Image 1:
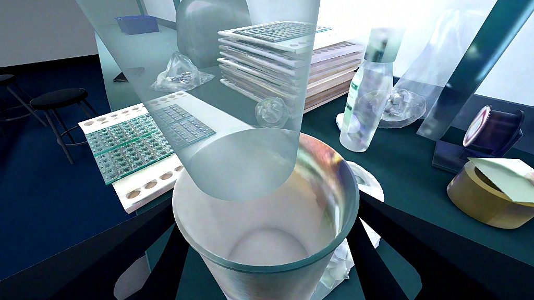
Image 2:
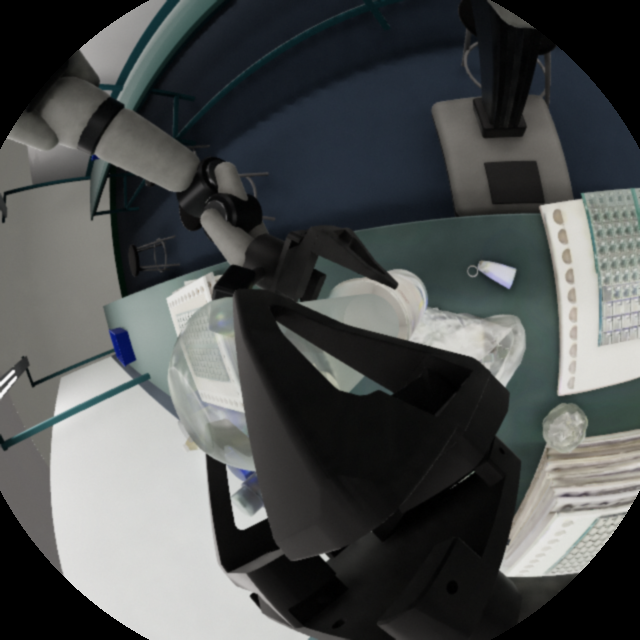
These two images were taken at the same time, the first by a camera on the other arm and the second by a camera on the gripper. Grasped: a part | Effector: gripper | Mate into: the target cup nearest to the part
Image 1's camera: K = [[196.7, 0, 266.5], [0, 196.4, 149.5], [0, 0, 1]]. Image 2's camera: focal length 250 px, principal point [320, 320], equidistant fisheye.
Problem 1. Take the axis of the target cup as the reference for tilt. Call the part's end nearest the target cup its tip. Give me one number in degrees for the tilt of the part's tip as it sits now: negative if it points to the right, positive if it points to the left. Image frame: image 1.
-3°
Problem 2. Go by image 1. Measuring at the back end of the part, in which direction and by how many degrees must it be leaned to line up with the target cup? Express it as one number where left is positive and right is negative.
-3°
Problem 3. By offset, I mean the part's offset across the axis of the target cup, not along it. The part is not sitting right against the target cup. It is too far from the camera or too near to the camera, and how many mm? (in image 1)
Too far from the camera, by 7.6 mm.
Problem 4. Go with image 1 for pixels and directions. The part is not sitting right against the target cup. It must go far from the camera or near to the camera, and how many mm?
Near to the camera, by 7.6 mm.
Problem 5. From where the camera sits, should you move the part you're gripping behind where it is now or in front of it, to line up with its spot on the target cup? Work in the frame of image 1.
In front
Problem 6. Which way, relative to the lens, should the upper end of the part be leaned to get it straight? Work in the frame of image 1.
Away from the lens
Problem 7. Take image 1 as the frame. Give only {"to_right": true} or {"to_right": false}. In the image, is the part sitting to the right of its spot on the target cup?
{"to_right": false}
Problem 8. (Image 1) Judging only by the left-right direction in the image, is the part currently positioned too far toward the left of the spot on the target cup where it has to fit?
Yes
